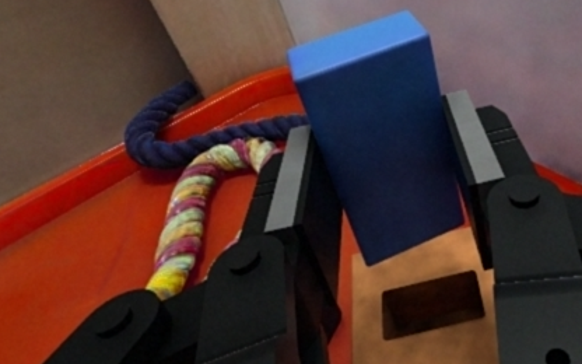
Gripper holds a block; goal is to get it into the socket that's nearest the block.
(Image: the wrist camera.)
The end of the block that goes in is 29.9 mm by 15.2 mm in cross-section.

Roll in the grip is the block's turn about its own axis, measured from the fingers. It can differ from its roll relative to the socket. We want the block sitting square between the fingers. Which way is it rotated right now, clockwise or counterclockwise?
Right now it's rotated counterclockwise, by 13°.
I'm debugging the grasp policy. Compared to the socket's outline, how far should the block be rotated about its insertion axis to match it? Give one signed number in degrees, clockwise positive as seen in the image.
14°
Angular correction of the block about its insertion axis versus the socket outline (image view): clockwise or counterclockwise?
clockwise
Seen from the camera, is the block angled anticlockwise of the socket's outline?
Yes
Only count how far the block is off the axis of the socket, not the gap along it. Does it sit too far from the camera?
Yes.
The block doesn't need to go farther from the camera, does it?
No, it doesn't.
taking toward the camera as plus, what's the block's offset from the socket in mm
-6 mm
